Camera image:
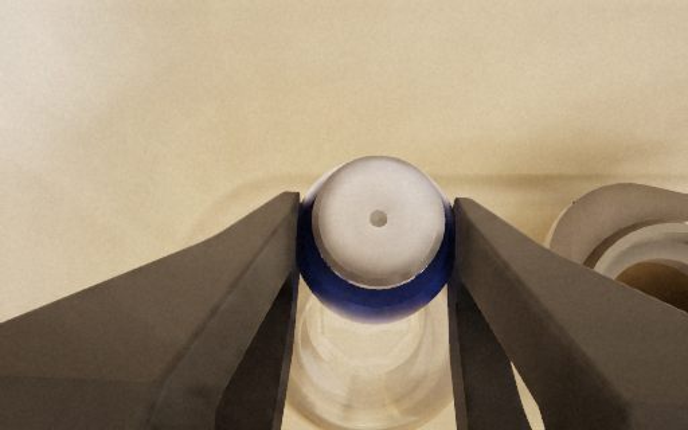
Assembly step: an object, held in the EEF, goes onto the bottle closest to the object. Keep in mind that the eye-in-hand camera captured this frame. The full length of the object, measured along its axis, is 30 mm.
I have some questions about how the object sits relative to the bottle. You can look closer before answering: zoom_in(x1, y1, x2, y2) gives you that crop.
zoom_in(230, 110, 550, 430)
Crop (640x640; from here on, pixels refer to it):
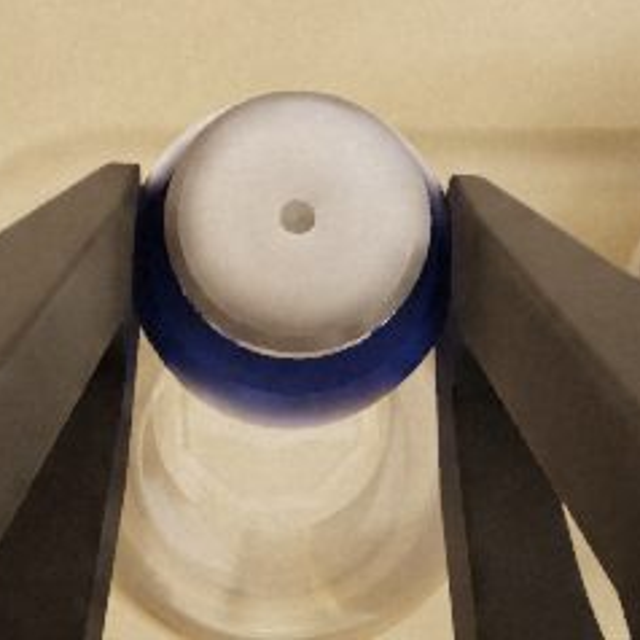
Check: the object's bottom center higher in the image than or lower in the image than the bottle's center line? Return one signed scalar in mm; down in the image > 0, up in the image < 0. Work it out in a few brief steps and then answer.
Bottom at (288, 277), bottle at (271, 403)
Gap along the axis ≈ 12.0 mm
Pushed straight on, it lands at (286, 295)
Its miss has a component of 107.9 px up in the image
Scale that way ≈ 10.57 px/mm
Offset = 107.9 / 10.57 = 10.2 mm
Answer: -10.2
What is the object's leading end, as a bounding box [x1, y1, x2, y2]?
[139, 131, 438, 428]
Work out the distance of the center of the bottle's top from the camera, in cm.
14.6 cm
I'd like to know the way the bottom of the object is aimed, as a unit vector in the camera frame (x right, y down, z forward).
[0.02, 0.18, 0.98]
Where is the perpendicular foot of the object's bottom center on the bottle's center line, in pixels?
(271, 395)
